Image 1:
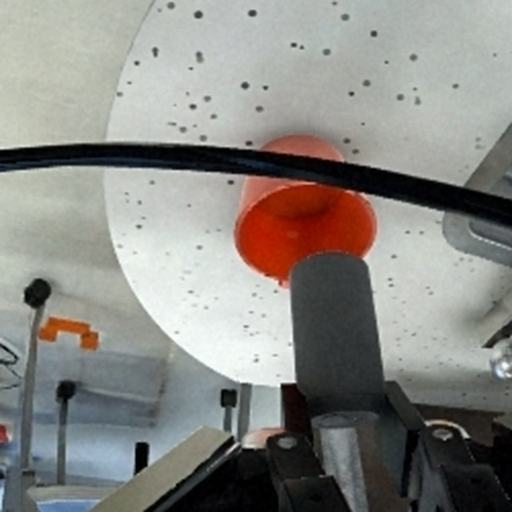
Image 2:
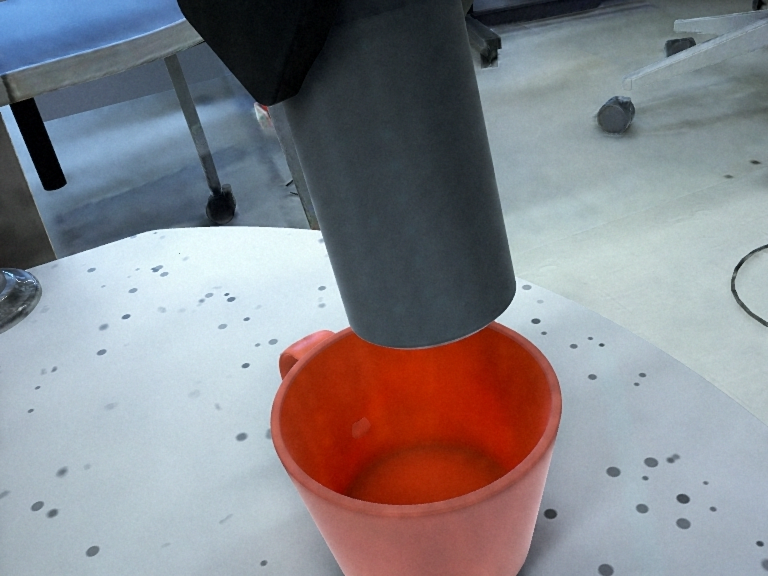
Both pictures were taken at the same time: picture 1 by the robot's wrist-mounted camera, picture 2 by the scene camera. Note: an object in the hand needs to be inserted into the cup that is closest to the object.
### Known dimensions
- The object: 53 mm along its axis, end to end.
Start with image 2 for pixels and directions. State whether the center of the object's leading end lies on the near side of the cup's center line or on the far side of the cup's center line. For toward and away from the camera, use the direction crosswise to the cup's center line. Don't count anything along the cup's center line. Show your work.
Image 2: leading end at (433, 310), cup at (413, 395)
Image 1: leading end at (328, 269), cup at (306, 236)
Let g be the gap along the axis, d the offset away from image 2's camera, and s the offset to the right in image 2
s ≈ 5.6 mm
In image 2 it looks 13.4 mm out along the axis: 0.74 g + 0.67 d - 0.02 s = 13.4
In image 1 it looks 5.8 mm across the axis (right is positive): -0.78 d - 0.62 s = 5.8
Solving: g = 29.0 mm, d = -11.9 mm
Final answer: Near side
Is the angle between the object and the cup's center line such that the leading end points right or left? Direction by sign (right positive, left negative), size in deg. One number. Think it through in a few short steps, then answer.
Leading end at (433, 310)
30 mm back along its center line: (390, 136)
If it were straight, that would be at (415, 141)
The difference has a component of 23.8 px left
At about 6.88 px/mm, that's 23.8 / 6.88 = 3.5 mm
Its rear end leans asin(3.5 / 30) = 7° that way, so its leading end points right
Final answer: 7
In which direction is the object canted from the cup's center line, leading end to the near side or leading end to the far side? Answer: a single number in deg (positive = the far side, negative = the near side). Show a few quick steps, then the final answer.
If it were straight, the object would be seen about 54° from end-on
It's seen about 62° from end-on
Its rear end leans 62 - 54 = 8° to the far side, so its leading end points to the near side
Final answer: -8
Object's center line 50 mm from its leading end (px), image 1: (342, 410)
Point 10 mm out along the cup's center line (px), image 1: (309, 255)
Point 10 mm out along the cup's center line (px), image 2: (407, 356)
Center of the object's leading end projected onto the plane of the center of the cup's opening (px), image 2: (447, 435)
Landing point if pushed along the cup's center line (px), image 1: (318, 213)
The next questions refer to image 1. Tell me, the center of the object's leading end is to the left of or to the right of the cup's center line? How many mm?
Right, 6.0 mm
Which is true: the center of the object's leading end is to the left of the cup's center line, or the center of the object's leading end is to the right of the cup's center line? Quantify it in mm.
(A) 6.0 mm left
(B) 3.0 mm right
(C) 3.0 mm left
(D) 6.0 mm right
D
